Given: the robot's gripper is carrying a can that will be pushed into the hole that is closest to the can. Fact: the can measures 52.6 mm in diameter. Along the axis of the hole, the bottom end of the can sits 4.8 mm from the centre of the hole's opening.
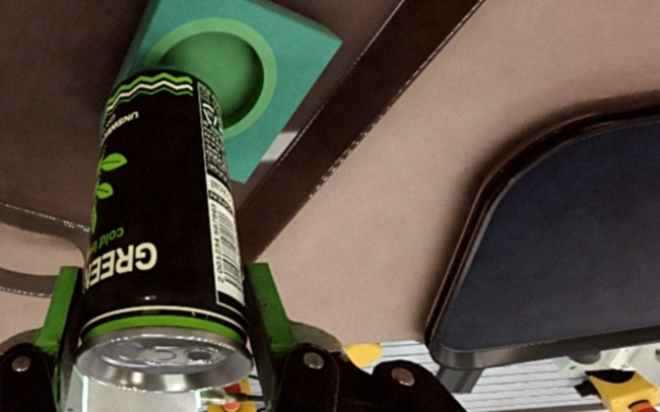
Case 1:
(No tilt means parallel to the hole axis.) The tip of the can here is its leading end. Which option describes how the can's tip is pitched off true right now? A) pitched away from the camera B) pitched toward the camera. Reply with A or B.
B

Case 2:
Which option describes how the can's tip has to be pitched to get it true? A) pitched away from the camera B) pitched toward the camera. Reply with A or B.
A

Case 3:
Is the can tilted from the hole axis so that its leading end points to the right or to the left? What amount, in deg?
8.5° right

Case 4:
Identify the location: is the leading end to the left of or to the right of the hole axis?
Left

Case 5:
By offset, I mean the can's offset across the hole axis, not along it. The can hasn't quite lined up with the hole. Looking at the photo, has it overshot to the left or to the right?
It has overshot to the left.

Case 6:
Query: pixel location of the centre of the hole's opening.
(207, 86)

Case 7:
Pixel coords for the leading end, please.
(162, 101)

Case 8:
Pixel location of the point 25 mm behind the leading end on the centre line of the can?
(162, 139)

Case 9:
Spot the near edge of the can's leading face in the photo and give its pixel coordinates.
(148, 65)

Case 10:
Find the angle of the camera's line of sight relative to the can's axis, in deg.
41.0

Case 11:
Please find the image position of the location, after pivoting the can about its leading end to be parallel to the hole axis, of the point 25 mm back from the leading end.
(168, 130)

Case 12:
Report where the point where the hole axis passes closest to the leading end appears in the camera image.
(209, 91)

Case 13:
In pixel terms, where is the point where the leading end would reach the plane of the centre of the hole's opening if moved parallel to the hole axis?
(161, 96)
